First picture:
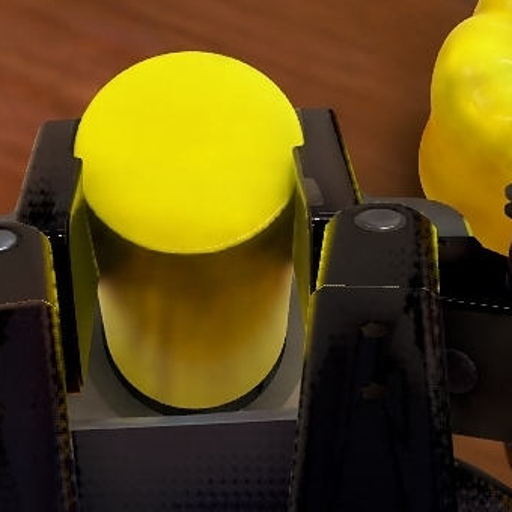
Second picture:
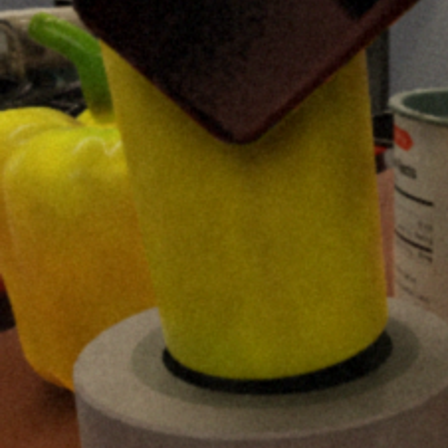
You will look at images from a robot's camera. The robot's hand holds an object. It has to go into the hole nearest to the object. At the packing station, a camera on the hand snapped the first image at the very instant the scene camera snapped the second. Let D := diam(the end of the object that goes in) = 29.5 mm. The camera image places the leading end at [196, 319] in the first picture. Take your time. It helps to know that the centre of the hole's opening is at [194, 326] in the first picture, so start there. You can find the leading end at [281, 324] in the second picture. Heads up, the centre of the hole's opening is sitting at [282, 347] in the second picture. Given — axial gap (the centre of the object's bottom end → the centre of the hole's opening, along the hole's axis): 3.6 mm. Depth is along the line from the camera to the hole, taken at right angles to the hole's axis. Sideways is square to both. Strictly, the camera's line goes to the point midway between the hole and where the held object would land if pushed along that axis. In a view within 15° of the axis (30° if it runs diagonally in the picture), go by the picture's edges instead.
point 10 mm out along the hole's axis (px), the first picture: [201, 306]
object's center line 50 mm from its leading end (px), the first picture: [189, 176]
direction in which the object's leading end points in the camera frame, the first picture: [0.01, 0.59, 0.81]
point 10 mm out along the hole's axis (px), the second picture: [279, 280]
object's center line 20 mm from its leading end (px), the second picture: [260, 191]
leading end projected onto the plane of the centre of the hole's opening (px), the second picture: [282, 347]
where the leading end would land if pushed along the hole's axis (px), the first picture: [193, 326]
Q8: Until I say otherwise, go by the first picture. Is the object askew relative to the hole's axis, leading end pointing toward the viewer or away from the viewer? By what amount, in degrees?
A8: toward, 1°
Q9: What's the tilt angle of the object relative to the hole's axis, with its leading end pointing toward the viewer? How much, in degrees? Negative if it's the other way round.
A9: 1
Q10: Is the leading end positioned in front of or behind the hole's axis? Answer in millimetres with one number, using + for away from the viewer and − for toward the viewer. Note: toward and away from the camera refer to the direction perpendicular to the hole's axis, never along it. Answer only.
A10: -0.1
